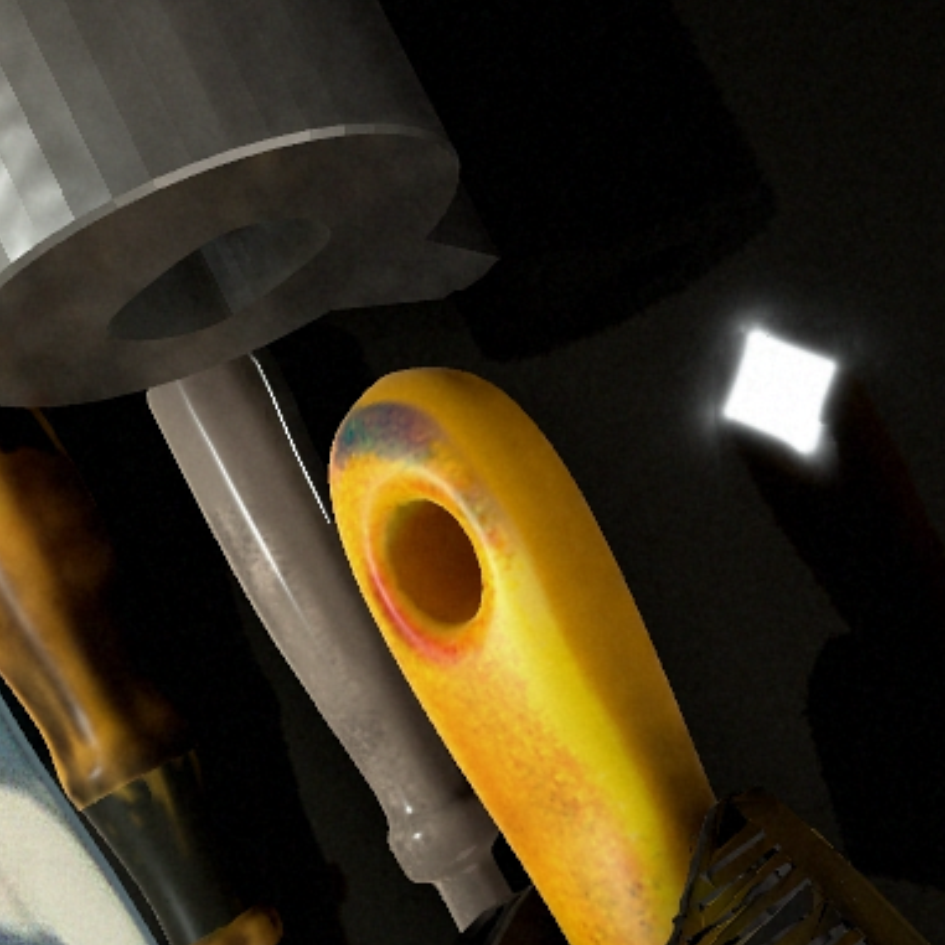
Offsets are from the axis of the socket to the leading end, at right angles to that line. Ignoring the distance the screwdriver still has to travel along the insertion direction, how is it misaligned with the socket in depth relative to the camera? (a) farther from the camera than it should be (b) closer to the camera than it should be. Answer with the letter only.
b
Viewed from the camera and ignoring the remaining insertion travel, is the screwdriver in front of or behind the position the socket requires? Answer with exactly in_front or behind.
in_front
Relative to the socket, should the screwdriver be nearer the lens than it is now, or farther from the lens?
Farther
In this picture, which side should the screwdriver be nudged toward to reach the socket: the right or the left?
It should be nudged toward the left.
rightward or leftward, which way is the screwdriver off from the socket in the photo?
rightward
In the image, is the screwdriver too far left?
No
